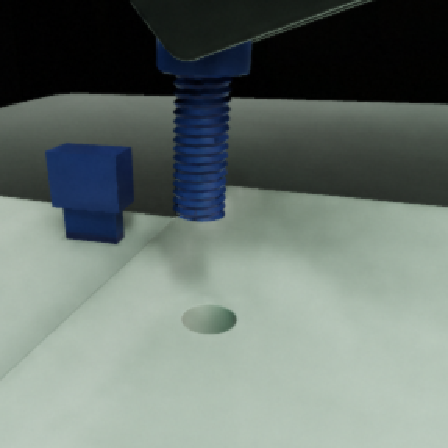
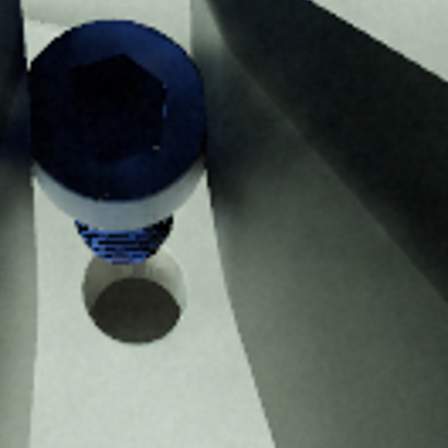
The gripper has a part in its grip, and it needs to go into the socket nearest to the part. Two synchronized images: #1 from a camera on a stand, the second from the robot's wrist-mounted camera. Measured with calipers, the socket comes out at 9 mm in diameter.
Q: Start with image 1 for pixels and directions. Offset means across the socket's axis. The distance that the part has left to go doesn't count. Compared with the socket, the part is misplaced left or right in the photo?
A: Left
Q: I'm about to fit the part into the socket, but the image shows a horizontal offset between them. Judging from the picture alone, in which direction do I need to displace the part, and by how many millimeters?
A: Right, 1.7 mm.
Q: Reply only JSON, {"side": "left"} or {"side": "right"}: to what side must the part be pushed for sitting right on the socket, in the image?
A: {"side": "right"}
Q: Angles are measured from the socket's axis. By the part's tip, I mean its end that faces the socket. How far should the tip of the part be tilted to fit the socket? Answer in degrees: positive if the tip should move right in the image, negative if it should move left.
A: +2°
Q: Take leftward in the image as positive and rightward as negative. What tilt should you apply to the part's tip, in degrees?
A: -2°
